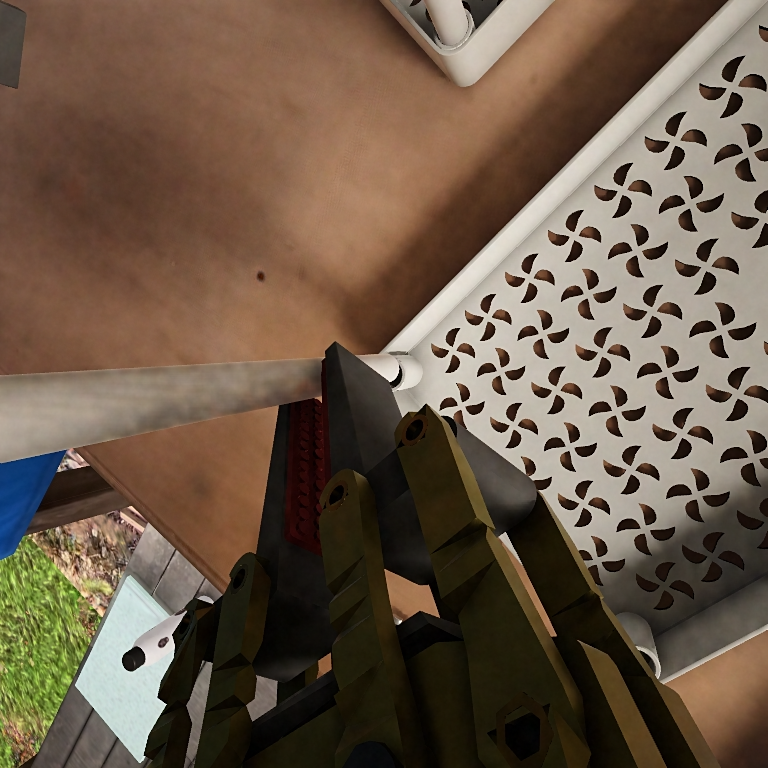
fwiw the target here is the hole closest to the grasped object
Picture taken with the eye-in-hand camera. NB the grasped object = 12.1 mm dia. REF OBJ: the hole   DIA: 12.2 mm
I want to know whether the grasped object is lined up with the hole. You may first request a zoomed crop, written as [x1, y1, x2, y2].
[340, 320, 440, 420]
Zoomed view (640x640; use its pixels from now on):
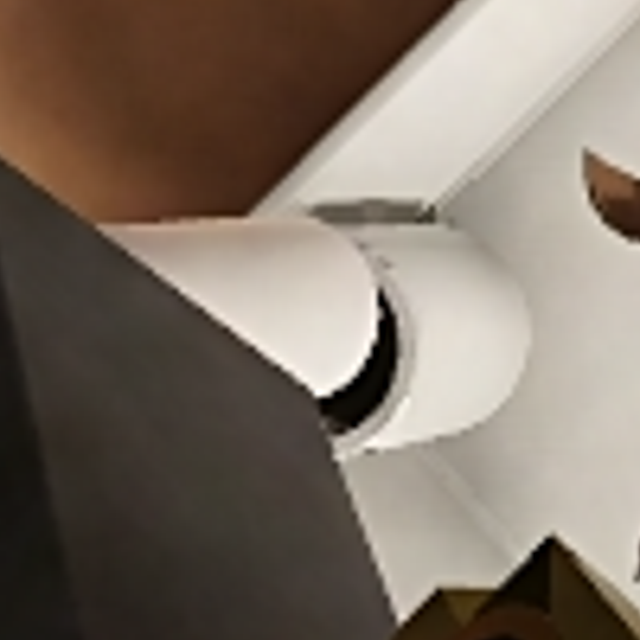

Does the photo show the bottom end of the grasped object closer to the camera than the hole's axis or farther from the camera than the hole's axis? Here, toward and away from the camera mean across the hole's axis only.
Closer

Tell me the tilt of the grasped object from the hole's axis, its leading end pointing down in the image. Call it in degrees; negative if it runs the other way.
-1

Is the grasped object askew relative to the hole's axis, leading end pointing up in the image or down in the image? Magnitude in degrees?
Up, 1 degree

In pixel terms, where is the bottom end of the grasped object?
(293, 308)

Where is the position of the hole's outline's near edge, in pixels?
(395, 336)

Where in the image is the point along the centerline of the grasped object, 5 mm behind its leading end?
(264, 312)

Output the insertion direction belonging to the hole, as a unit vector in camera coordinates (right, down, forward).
[0.38, -0.07, 0.92]

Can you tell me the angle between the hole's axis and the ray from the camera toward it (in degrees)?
22 degrees

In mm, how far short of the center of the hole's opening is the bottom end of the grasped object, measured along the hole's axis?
10.1 mm

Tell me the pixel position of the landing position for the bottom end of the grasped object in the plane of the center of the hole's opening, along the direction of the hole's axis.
(348, 302)

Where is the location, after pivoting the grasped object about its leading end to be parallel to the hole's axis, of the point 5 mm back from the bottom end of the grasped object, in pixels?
(263, 311)
